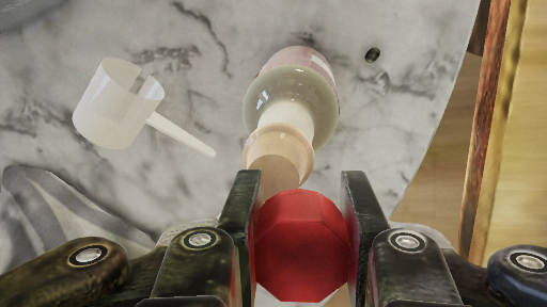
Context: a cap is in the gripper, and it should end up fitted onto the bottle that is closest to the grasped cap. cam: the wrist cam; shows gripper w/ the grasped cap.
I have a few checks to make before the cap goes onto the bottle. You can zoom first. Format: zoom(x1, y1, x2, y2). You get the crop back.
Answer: zoom(220, 80, 440, 300)
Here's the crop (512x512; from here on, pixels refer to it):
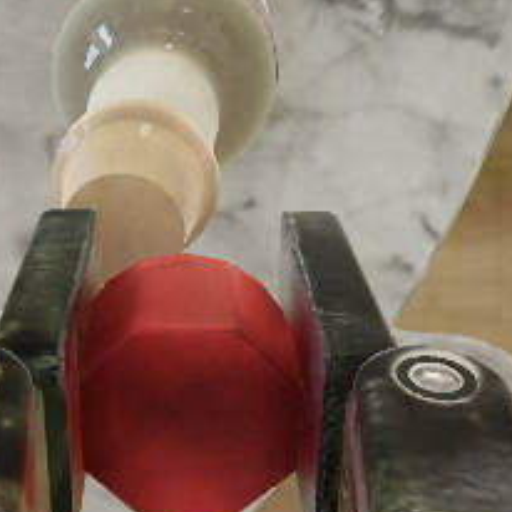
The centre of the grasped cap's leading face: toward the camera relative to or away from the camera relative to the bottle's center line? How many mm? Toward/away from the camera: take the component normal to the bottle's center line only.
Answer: away, 0.3 mm
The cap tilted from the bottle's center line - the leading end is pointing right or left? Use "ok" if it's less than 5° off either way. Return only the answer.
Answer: ok
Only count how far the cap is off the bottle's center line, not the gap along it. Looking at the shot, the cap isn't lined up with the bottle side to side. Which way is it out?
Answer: Right
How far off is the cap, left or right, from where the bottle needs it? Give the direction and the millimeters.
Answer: 10.0 mm right
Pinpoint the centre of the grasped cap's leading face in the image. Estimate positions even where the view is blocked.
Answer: x=184, y=347
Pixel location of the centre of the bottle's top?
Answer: x=122, y=232
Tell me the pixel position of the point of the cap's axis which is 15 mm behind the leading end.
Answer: x=186, y=429
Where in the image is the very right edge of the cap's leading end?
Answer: x=289, y=362
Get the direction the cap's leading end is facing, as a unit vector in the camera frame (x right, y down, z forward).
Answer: [0.04, -0.38, 0.92]
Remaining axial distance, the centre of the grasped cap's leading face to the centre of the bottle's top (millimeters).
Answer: 27.7 mm
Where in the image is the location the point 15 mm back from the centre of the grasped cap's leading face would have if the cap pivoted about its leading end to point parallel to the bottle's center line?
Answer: x=177, y=423
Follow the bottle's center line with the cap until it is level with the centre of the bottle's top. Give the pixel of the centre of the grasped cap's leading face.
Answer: x=192, y=247
